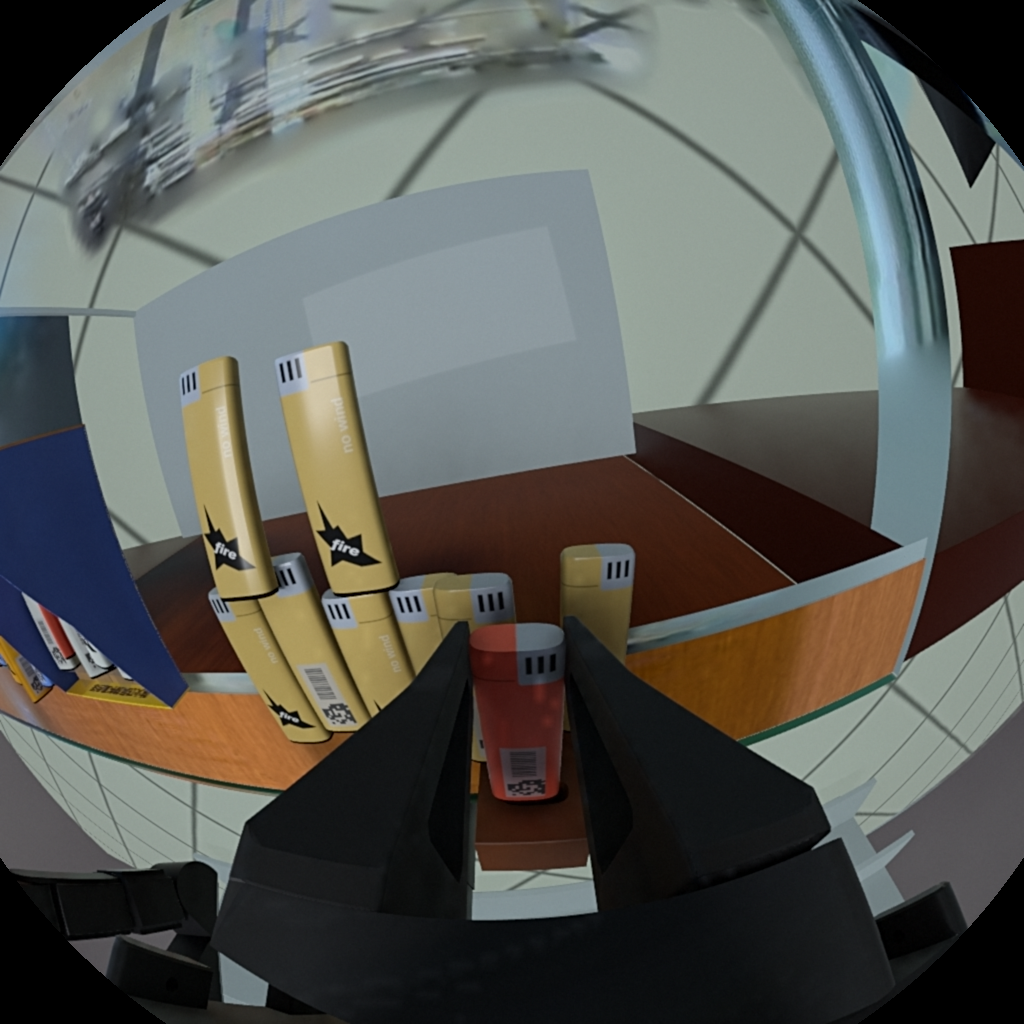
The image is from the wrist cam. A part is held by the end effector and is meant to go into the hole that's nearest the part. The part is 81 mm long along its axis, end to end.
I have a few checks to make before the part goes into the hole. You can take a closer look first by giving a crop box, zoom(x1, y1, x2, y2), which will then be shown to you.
zoom(310, 530, 640, 860)
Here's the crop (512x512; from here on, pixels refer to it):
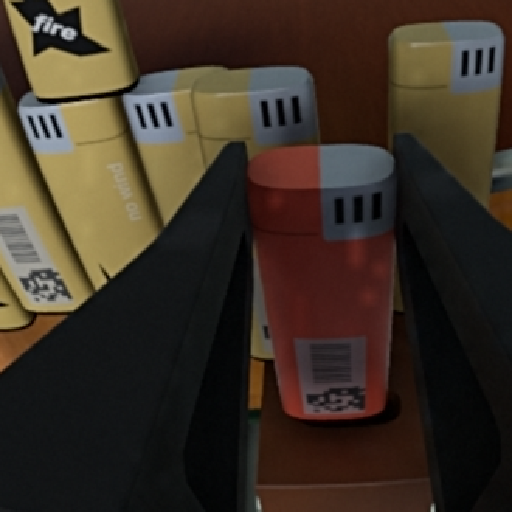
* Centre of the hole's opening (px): (348, 407)
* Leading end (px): (334, 403)
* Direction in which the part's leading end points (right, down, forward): [0.05, 0.91, 0.42]
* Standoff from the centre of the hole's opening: 2.8 mm
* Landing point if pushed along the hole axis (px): (334, 409)
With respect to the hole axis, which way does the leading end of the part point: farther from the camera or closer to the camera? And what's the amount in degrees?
Farther, 6°
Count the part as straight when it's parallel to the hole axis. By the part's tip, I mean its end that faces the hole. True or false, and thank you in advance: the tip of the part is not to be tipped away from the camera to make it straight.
True
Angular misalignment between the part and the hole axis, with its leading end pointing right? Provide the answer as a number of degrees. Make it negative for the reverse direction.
0
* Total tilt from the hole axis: 6°
